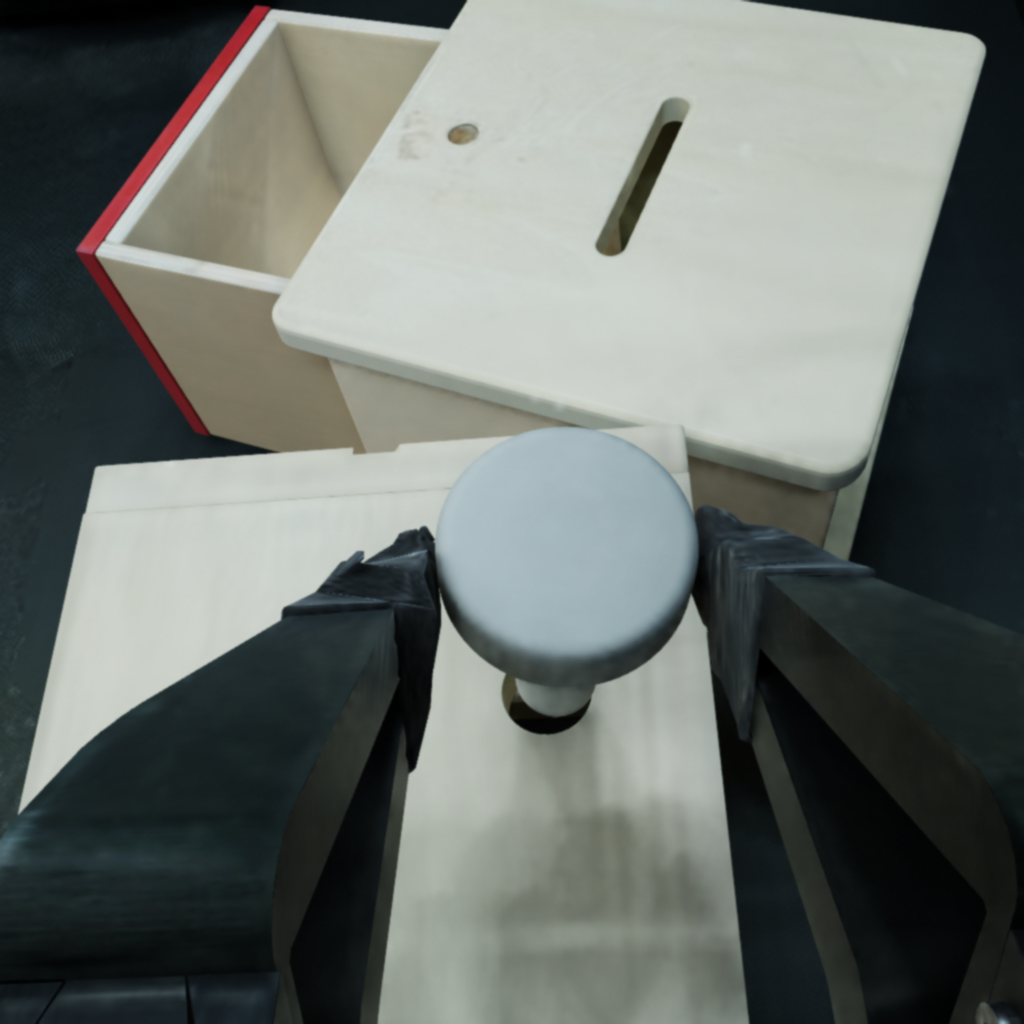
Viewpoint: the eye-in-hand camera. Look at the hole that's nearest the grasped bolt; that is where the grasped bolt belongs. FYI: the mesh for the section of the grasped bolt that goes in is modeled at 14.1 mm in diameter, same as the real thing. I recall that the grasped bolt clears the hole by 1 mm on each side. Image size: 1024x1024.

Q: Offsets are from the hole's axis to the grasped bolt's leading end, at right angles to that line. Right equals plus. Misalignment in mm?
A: 2 mm

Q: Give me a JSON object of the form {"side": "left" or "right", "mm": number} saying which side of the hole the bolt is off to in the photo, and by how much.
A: {"side": "right", "mm": 2}

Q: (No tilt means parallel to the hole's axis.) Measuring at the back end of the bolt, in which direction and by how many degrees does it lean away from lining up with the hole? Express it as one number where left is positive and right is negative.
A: -5.3°

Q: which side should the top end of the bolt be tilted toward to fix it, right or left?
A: left

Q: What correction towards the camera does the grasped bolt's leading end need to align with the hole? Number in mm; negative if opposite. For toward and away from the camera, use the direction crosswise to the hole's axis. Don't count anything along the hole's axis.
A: -3

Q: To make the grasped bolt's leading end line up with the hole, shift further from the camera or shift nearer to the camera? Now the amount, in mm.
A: 3 mm further

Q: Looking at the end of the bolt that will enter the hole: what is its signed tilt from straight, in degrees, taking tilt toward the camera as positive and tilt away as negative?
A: -4.2°

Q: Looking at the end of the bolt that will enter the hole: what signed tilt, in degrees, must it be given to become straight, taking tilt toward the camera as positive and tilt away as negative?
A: 4.2°
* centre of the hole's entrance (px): (546, 690)
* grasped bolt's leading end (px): (555, 678)
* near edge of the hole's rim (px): (556, 733)
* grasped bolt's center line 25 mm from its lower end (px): (560, 624)
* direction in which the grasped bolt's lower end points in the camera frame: [0.01, 0.46, 0.89]
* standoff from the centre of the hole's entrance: 11 mm
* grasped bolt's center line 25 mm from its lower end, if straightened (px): (542, 616)
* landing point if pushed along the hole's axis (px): (560, 701)
